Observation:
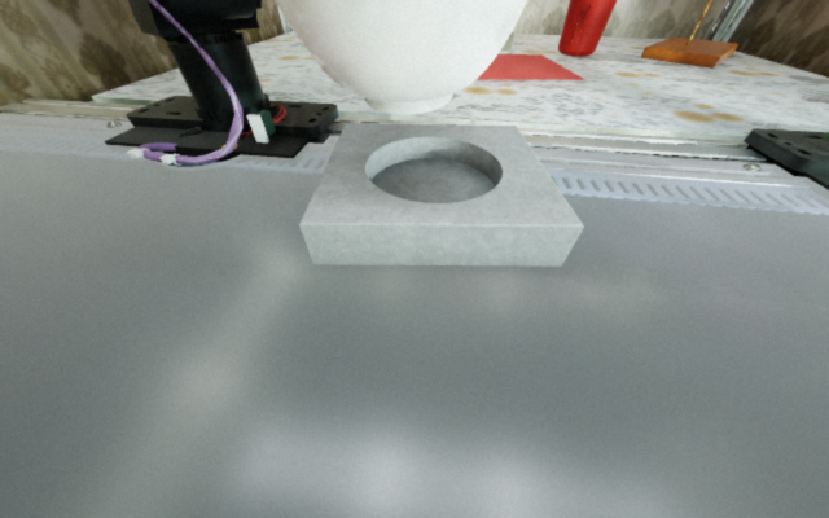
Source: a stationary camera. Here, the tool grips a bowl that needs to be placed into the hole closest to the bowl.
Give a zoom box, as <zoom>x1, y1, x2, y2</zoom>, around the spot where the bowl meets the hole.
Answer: <zoom>230, 0, 570, 340</zoom>
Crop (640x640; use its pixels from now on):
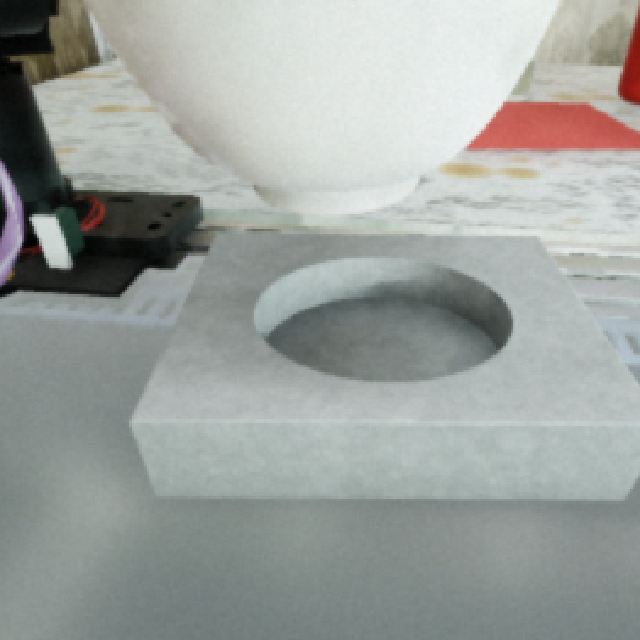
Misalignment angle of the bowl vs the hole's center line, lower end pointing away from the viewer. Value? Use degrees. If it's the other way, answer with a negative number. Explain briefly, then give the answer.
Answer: If it were straight, the bowl would be seen about 75° from end-on
It's seen about 70° from end-on
Its rear end leans 75 - 70 = 5° toward the viewer, so its lower end points away from the viewer
Answer: 5
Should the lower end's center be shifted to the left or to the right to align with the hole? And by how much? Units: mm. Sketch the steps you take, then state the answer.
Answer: Lower end at (336, 180), hole at (382, 309)
Gap along the axis ≈ 35.5 mm
Pushed straight in, it lands at (336, 292)
Its miss has a component of 46.7 px to the left
Scale that way ≈ 2.9 px/mm
Offset = 46.7 / 2.9 = 16.1 mm
Answer: 16.1 mm right
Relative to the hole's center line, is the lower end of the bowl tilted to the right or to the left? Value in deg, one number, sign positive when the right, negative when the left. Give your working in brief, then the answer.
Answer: Lower end at (336, 180)
30 mm back along its center line: (330, 55)
If it were straight, that would be at (335, 53)
The difference has a component of 5.1 px to the left
At about 3.81 px/mm, that's 5.1 / 3.81 = 1.3 mm
Its rear end leans asin(1.3 / 30) = 2° that way, so its lower end points to the right
Answer: 2
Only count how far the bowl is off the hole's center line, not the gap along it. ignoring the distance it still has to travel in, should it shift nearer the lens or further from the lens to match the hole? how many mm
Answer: nearer the lens, 11.6 mm
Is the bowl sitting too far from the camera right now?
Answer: Yes
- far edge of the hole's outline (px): (380, 257)
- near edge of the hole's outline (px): (385, 382)
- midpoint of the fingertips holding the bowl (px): (313, 5)
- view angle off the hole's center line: 63°
